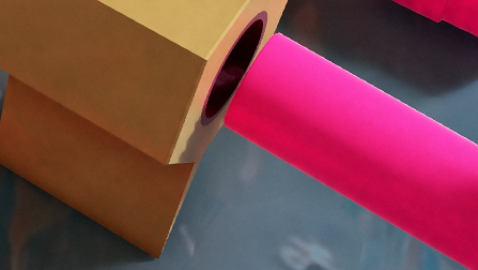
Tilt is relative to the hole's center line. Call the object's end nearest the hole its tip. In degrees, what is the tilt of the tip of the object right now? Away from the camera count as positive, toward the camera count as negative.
-4°
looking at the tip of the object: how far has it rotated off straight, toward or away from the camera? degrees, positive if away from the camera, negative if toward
-4°
